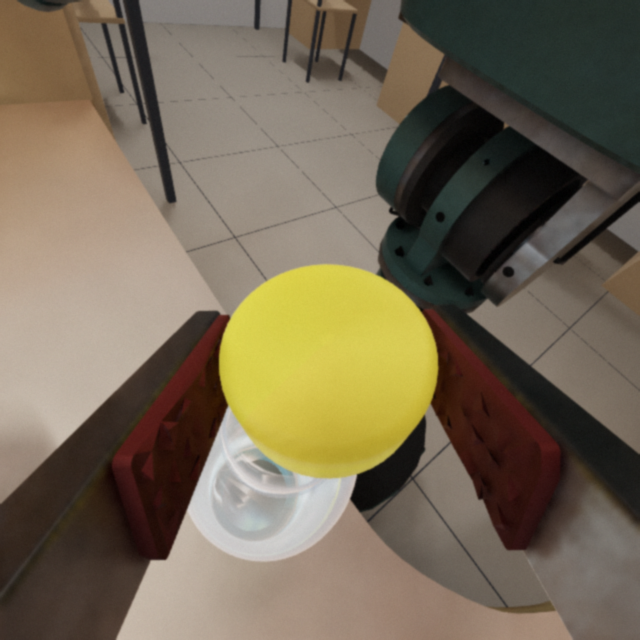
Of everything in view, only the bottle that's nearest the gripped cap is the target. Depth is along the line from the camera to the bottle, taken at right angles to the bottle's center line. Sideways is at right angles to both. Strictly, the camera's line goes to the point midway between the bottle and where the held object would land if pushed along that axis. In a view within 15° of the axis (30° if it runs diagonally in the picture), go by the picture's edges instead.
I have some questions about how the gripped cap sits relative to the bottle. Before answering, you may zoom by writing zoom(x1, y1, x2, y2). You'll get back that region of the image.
zoom(160, 230, 470, 540)
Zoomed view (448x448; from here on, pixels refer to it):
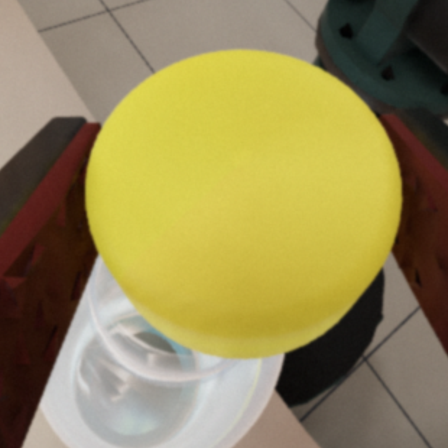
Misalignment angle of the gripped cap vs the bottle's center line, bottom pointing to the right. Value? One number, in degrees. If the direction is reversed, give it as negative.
11
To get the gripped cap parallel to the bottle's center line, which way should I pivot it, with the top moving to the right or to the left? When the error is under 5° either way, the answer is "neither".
Right
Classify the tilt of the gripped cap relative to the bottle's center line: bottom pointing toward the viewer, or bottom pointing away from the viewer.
Away
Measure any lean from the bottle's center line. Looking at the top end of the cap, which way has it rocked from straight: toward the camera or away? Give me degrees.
Toward the camera, 6°
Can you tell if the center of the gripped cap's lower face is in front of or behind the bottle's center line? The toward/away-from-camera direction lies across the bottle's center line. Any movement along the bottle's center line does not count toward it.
Behind
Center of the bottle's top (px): (192, 256)
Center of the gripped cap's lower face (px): (241, 214)
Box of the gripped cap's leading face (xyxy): [109, 107, 373, 360]
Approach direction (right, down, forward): [-0.21, 0.54, 0.81]
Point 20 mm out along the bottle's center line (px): (211, 213)
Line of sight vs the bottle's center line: 19°
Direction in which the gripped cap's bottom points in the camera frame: [0.00, 0.54, 0.84]
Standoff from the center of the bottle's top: 16.8 mm
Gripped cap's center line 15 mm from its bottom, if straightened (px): (267, 168)
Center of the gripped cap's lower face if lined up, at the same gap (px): (208, 221)
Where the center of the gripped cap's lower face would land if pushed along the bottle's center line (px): (220, 250)
